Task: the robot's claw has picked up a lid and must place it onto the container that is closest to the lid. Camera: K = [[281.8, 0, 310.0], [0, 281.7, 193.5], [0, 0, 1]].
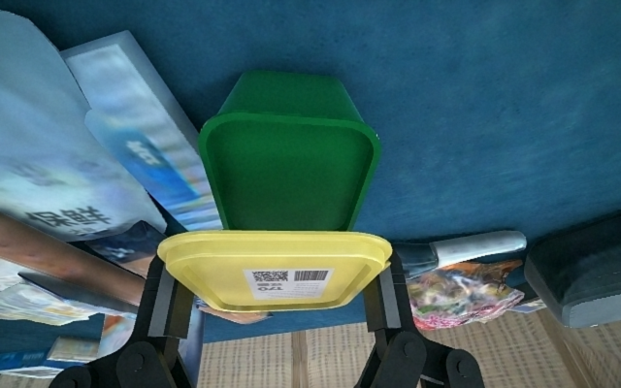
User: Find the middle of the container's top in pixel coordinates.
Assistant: [290, 197]

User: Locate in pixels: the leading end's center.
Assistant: [282, 277]

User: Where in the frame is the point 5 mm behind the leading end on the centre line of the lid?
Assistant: [281, 289]

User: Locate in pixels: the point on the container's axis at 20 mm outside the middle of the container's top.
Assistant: [290, 233]

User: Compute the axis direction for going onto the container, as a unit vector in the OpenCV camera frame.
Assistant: [-0.04, -0.77, 0.63]

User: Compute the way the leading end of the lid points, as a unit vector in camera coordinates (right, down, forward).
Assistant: [-0.04, -0.85, 0.52]

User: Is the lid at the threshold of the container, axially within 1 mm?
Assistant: No

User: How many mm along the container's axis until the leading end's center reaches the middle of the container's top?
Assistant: 36.1 mm

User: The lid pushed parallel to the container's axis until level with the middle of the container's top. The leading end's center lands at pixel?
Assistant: [283, 209]

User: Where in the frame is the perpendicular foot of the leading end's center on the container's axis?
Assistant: [290, 267]

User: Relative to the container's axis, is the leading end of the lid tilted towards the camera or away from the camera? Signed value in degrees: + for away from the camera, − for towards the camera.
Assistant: -8

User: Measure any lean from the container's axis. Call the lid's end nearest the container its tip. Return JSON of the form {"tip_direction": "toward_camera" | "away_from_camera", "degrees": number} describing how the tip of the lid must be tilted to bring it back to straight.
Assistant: {"tip_direction": "away_from_camera", "degrees": 8}

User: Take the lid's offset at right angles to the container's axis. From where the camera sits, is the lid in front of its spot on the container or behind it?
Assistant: behind

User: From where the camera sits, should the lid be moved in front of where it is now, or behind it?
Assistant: in front
